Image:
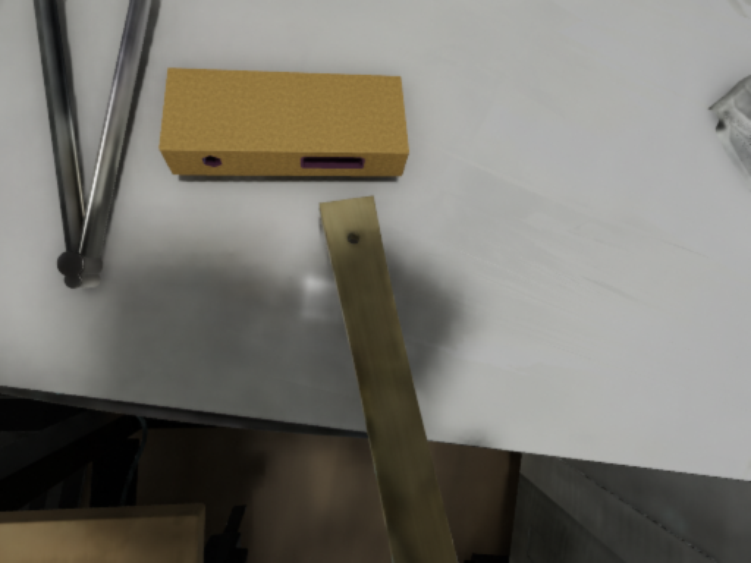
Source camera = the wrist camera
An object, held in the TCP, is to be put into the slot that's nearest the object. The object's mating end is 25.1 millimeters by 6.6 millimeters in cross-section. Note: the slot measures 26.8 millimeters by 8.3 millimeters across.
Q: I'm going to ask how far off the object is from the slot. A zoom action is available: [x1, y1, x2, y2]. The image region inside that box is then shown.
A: [220, 100, 500, 380]
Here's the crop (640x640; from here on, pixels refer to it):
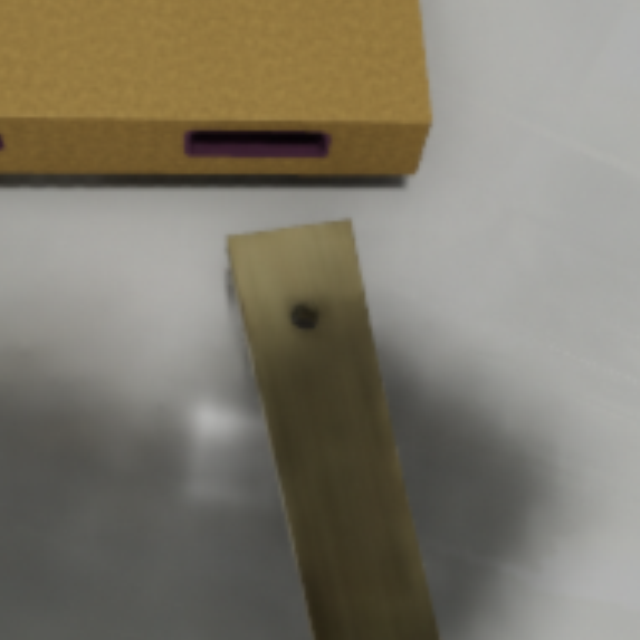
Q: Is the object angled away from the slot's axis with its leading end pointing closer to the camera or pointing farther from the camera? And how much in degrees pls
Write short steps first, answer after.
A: If it were straight, the object would be seen about 60° from end-on
It's seen about 57° from end-on
Its tail end leans 60 - 57 = 3° closer to the camera, so its leading end points farther from the camera
=> Farther, 3 degrees
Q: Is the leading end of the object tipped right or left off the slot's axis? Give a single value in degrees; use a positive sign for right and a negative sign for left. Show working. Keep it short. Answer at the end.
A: Leading end at (288, 232)
50 mm back along its center line: (340, 465)
If it were straight, that would be at (300, 476)
The difference has a component of 39.5 px right
At about 5.58 px/mm, that's 39.5 / 5.58 = 7.1 mm
Its tail end leans asin(7.1 / 50) = 8° that way, so its leading end points left
=> -8
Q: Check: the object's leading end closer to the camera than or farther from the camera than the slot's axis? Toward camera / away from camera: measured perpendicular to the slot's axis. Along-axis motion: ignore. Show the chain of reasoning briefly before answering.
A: Leading end at (288, 232), slot at (257, 144)
Gap along the axis ≈ 18.7 mm
Pushed straight in, it lands at (284, 151)
Its miss has a component of 7.6 px farther from the camera
Scale that way ≈ 2.9 px/mm
Offset = 7.6 / 2.9 = 2.6 mm
=> Farther
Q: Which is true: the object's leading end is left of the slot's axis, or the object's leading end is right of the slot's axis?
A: Right
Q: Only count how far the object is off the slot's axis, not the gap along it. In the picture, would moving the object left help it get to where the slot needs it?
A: Yes
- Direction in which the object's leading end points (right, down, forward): [-0.21, -0.90, 0.39]
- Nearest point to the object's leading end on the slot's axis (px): (261, 226)
